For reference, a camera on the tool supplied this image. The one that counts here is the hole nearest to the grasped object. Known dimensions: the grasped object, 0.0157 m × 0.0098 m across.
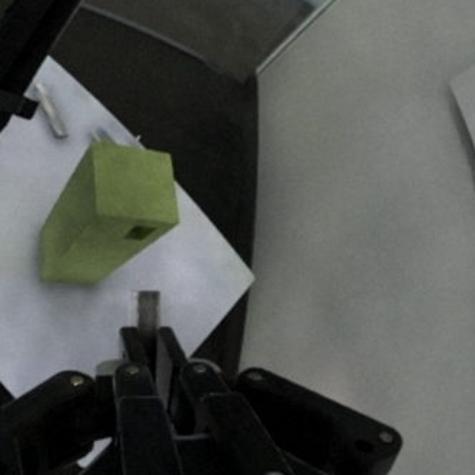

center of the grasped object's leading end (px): [144, 290]
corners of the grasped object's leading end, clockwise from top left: [128, 291], [138, 289], [160, 290], [149, 291]
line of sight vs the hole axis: 69 degrees
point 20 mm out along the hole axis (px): [142, 276]
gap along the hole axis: 27 mm
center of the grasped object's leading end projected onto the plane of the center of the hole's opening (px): [139, 233]
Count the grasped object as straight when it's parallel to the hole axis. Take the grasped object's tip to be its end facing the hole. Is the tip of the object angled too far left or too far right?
Too far right
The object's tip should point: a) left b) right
a
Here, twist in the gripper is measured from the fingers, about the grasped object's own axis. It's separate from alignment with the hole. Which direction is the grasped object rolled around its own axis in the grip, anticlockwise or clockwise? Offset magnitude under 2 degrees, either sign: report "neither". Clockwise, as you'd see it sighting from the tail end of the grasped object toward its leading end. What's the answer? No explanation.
clockwise
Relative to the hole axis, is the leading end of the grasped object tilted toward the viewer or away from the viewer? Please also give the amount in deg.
10 degrees toward
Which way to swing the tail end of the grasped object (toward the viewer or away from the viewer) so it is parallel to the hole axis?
toward
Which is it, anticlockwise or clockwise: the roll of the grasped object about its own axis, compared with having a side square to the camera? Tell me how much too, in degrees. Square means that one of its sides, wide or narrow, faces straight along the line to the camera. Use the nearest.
17 degrees clockwise
